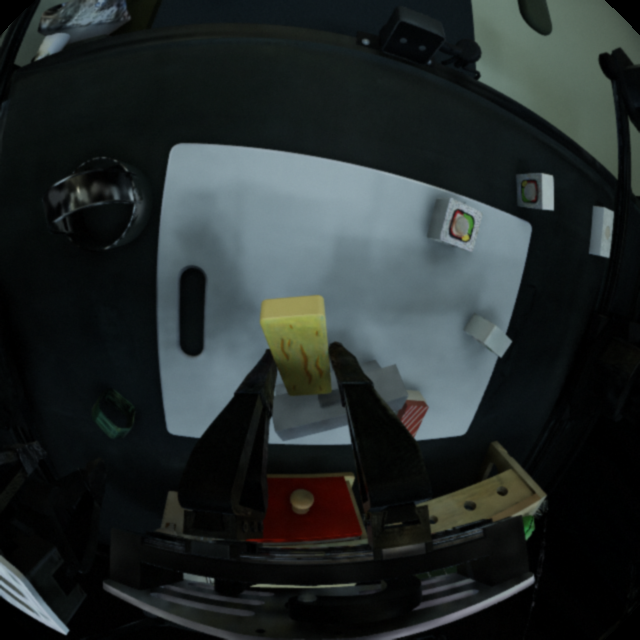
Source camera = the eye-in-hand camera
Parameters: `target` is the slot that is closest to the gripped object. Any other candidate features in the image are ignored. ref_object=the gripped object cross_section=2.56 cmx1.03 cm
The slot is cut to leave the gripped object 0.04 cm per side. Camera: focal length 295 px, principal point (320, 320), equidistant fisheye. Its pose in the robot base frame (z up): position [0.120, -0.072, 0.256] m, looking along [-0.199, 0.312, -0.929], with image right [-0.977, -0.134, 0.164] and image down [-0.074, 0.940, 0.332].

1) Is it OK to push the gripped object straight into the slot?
Not yet. Turn the gripped object 11° counterclockwise, as seen from its tail end. Move the gripped object 16.4 mm right and 4.1 mm away from the camera. Then guide it straight in.
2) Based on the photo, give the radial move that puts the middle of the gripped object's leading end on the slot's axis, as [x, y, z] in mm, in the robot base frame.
[-15.4, -6.6, -1.9]
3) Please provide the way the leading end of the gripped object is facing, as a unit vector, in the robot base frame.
[-0.27, 0.80, -0.53]
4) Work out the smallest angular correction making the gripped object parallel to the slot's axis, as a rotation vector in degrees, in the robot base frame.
[-1, 0, 0]
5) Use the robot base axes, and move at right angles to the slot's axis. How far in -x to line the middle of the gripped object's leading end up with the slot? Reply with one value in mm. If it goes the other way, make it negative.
15.4
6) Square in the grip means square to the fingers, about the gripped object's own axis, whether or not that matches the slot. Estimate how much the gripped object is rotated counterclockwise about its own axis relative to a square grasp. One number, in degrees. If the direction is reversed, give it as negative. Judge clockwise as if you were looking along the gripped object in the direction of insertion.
1
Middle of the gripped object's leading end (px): (309, 387)
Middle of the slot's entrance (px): (337, 396)
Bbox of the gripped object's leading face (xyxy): [289, 378, 331, 396]
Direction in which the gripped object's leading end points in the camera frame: [0.07, 0.60, 0.80]
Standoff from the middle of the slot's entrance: 32.1 mm
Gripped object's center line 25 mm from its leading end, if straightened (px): (305, 368)
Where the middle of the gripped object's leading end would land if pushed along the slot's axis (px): (314, 405)
